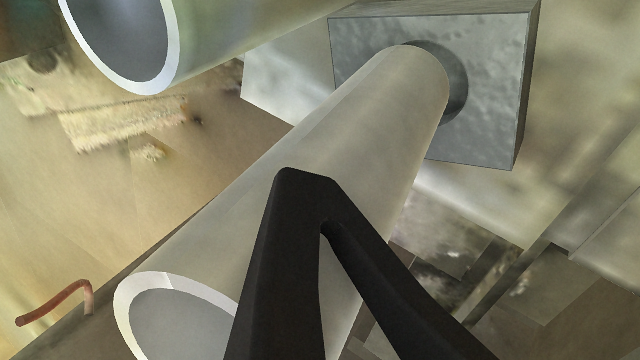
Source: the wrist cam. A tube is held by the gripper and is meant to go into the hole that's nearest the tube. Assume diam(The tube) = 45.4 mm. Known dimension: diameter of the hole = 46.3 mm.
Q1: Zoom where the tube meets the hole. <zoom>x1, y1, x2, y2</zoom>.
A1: <zoom>280, 0, 540, 260</zoom>
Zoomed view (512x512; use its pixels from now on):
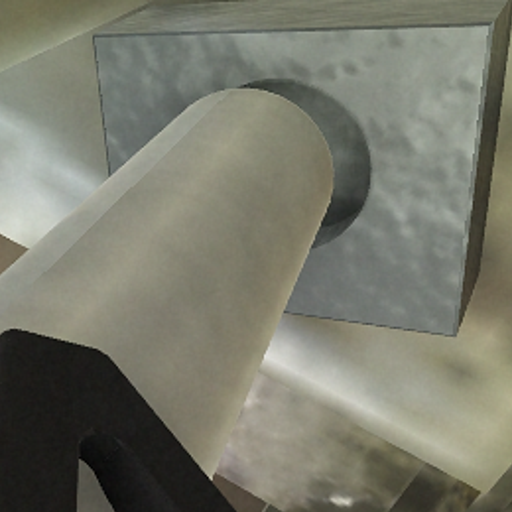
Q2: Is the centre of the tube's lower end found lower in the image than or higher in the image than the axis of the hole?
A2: lower
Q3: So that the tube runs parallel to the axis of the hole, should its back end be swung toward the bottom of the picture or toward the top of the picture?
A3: down
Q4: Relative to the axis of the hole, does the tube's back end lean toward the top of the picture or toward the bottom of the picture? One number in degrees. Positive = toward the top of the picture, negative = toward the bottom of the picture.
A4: 4
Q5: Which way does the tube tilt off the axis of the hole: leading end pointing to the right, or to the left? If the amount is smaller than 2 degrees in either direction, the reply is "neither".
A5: left
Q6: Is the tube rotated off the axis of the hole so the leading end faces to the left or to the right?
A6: left
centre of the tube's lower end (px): [242, 178]
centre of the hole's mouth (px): [278, 169]
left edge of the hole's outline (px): [195, 152]
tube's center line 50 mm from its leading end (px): [187, 254]
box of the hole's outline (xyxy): [195, 78, 371, 252]
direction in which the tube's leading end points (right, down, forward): [0.39, -0.49, 0.78]
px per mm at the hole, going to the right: 3.8
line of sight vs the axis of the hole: 27 degrees
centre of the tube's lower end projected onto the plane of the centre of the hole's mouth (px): [251, 169]
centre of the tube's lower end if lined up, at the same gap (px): [270, 178]
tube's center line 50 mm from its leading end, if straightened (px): [157, 261]
